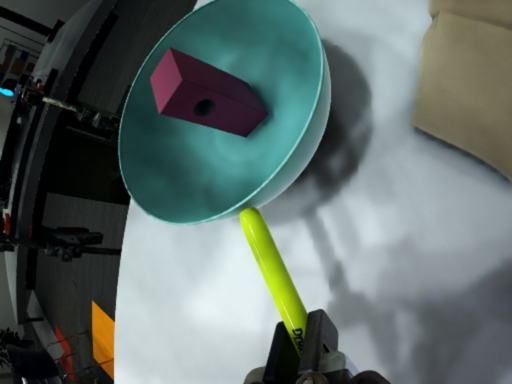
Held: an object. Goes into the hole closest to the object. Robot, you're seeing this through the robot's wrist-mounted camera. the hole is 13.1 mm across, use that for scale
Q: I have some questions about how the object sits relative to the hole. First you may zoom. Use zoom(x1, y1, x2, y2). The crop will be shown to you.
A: zoom(150, 90, 420, 360)
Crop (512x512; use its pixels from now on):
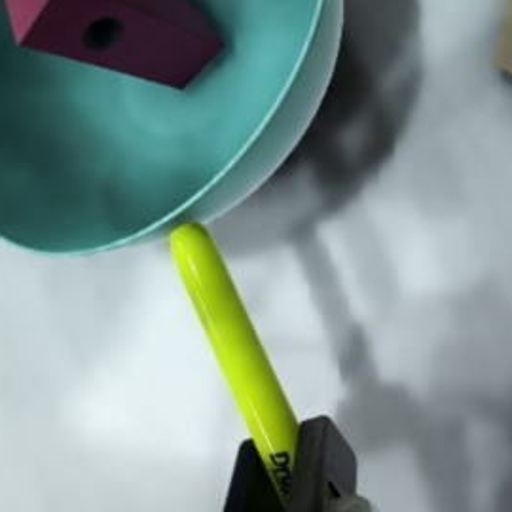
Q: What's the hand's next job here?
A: Swing the object's tail end 8° closer to the camera, pivoting on its leading end. Shift the object 2 mm right and 1 mm farther from the camera. Then slide it straight in.
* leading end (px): (184, 227)
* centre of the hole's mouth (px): (103, 34)
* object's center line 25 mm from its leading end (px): (223, 315)
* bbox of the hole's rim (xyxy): [84, 19, 121, 48]
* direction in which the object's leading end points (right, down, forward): [-0.40, -0.87, 0.27]
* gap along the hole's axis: 75 mm
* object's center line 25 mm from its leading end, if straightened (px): (224, 314)
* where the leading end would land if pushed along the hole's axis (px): (97, 35)
